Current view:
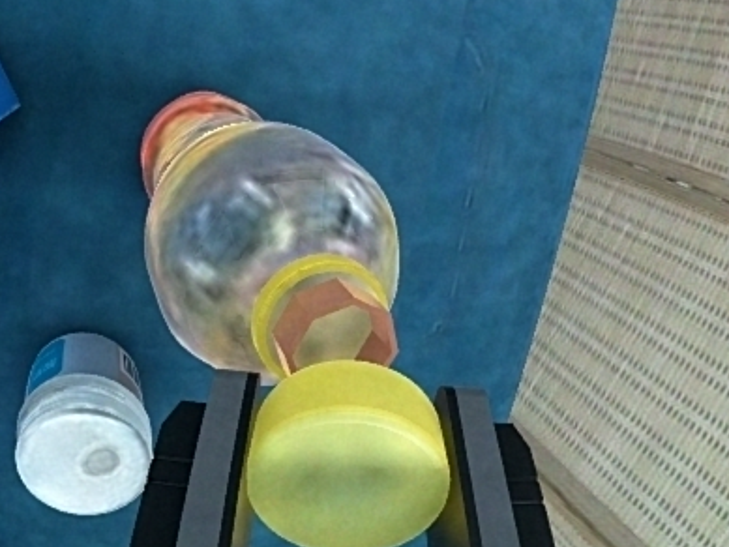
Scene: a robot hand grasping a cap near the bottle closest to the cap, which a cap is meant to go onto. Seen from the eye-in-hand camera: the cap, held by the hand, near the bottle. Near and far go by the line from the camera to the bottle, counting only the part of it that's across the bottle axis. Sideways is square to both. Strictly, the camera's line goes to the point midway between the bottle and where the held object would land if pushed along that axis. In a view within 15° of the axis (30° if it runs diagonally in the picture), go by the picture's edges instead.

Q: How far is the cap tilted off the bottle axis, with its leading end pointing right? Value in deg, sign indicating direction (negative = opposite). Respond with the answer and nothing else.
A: 19

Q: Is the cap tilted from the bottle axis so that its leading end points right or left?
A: right

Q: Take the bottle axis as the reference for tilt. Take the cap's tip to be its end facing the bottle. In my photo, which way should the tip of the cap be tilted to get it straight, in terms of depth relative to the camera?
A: Toward the camera

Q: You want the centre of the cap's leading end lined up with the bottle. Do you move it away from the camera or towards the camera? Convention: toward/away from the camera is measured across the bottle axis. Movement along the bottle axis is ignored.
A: away

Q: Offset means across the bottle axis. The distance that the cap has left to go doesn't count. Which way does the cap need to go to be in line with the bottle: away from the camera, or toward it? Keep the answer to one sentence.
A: It needs to go away from the camera.

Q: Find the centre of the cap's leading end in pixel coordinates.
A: (347, 434)

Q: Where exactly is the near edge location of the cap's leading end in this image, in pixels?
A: (304, 364)

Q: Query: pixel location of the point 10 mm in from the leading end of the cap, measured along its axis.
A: (347, 477)

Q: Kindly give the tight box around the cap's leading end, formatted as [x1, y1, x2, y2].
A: [256, 356, 438, 499]

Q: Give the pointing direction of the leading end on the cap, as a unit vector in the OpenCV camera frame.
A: [-0.09, -0.44, 0.89]

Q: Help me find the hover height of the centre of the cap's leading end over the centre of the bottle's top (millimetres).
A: 23.4

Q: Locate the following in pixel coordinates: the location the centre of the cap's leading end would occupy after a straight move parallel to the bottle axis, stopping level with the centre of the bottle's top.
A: (302, 361)

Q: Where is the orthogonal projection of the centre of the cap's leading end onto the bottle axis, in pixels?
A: (396, 423)

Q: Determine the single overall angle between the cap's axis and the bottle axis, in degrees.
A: 22
